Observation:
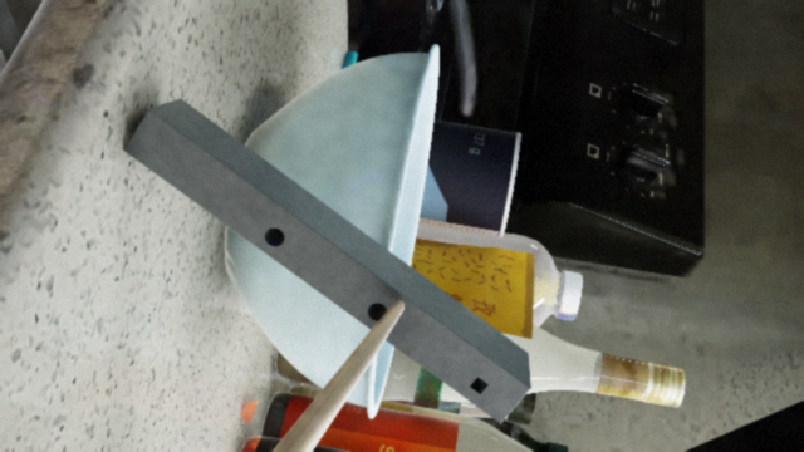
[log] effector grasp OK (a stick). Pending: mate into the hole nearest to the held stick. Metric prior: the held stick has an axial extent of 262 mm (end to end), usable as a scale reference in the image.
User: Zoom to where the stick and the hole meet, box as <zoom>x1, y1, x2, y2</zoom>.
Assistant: <zoom>310, 250, 440, 380</zoom>
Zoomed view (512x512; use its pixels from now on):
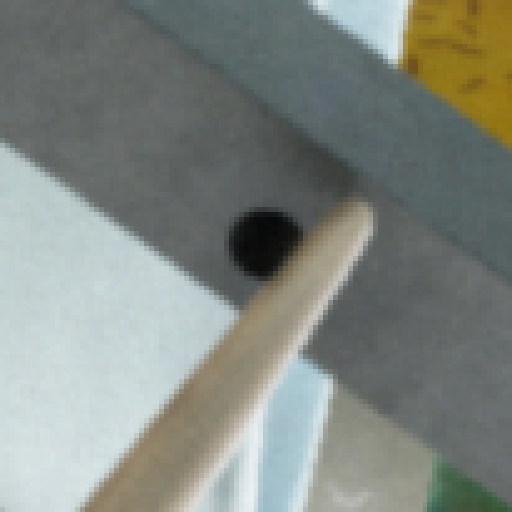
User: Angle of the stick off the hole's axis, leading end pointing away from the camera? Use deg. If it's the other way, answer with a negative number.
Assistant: 1
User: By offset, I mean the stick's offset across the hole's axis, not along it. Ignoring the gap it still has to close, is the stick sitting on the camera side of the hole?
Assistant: Yes
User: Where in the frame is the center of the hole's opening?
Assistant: [266, 244]
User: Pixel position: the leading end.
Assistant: [355, 213]
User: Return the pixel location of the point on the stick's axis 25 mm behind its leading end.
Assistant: [285, 310]
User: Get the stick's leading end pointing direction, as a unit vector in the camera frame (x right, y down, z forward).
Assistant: [0.20, -0.20, 0.96]
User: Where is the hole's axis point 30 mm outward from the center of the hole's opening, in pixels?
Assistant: [212, 384]
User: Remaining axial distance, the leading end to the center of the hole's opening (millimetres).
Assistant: 2.0 mm
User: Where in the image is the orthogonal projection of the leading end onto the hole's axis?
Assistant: [263, 252]
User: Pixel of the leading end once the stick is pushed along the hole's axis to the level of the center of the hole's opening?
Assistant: [358, 205]
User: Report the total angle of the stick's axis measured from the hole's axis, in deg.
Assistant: 6
